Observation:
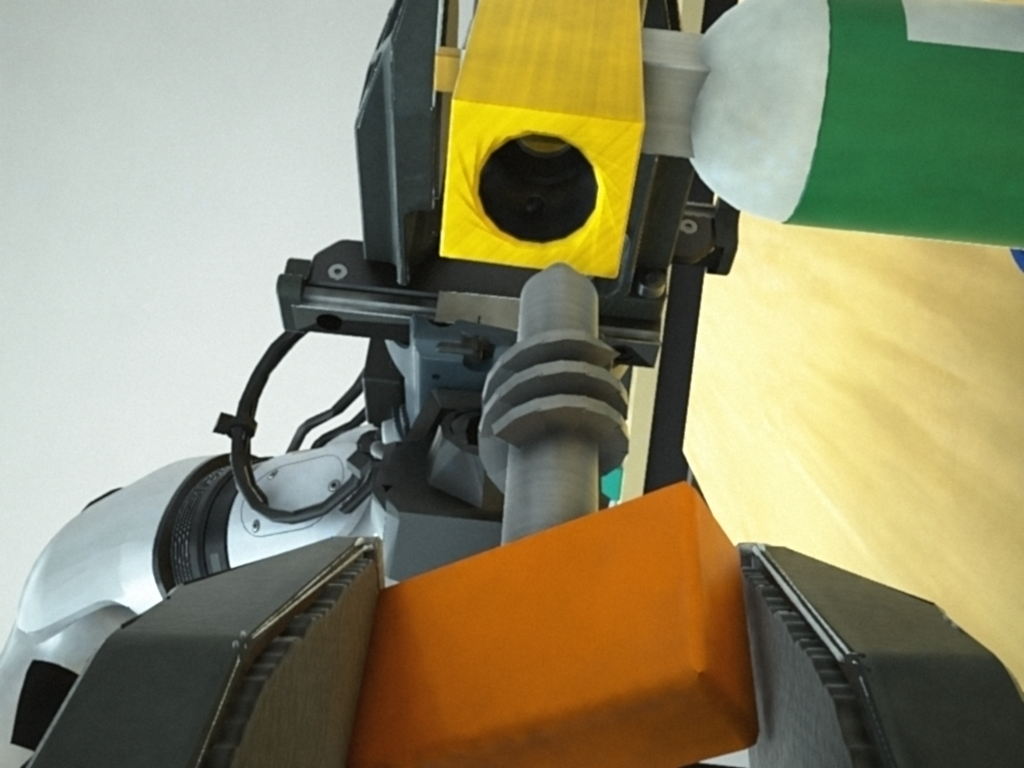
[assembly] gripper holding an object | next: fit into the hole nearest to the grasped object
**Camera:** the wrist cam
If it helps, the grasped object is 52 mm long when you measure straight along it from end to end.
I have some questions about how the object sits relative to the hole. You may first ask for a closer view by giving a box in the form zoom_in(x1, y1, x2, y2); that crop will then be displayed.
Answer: zoom_in(350, 20, 840, 510)
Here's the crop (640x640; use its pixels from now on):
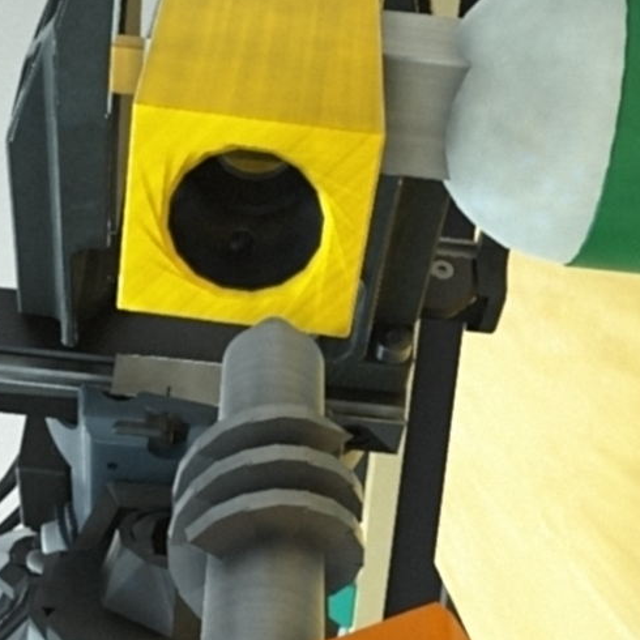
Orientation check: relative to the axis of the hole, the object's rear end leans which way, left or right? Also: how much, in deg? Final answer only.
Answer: 0°
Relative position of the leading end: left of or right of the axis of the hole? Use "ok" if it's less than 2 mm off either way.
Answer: right
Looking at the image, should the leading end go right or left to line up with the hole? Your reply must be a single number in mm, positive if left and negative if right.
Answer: 2.9
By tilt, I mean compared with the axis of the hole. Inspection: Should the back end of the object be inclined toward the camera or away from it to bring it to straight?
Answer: The back end should be inclined 4° toward the camera.
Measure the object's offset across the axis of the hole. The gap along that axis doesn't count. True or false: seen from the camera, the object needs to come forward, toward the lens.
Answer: False
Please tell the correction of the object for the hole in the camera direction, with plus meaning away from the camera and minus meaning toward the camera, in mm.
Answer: +1.8 mm
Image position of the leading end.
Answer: (274, 329)
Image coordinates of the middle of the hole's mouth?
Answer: (244, 224)
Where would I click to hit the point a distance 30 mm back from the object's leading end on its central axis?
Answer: (262, 635)
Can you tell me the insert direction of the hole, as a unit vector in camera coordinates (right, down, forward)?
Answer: [0.06, -0.60, 0.80]
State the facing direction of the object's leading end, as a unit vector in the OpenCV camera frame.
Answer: [0.05, -0.66, 0.75]
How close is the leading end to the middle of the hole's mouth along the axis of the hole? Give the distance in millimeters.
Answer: 18.9 mm
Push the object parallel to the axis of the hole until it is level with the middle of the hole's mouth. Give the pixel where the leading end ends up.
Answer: (280, 207)
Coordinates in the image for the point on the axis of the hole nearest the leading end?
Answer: (233, 347)
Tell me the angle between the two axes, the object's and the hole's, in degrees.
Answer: 4°
